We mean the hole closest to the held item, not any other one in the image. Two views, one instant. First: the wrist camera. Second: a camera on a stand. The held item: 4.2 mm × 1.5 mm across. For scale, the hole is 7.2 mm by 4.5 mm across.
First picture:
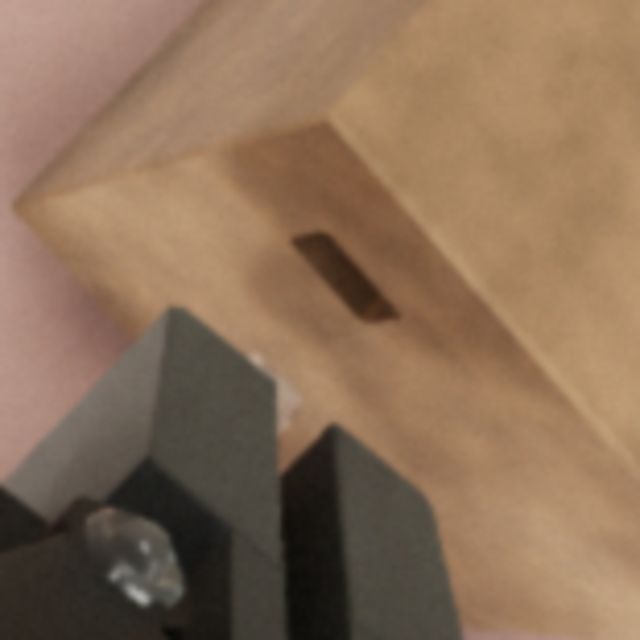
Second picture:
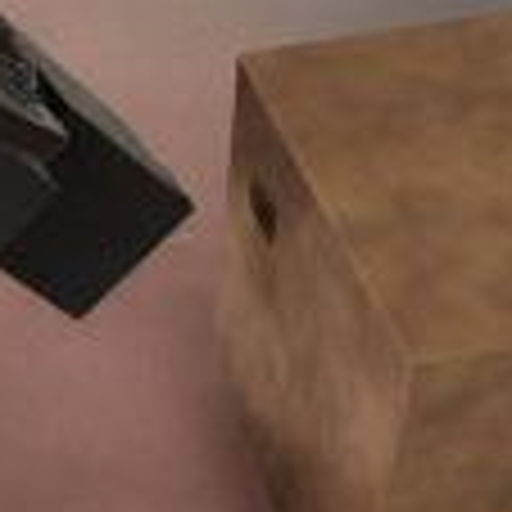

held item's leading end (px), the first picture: x=275, y=375
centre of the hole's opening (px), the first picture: x=344, y=278
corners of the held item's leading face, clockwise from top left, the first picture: x=243, y=352, x=257, y=350, x=306, y=397, x=292, y=399
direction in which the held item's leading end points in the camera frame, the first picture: [0.50, -0.70, 0.50]
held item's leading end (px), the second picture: x=188, y=222
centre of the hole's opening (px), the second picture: x=262, y=209
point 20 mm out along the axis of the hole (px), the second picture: x=62, y=242
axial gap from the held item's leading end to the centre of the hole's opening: 8 mm
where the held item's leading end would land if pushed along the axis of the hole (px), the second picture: x=263, y=210
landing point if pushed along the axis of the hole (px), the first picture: x=350, y=282

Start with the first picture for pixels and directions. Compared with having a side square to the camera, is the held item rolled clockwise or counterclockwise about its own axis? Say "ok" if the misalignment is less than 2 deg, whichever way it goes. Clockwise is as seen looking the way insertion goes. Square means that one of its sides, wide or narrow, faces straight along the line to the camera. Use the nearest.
clockwise

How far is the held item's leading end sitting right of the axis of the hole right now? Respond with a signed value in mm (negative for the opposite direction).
0

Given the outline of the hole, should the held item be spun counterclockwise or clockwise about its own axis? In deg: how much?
counterclockwise, 2 deg
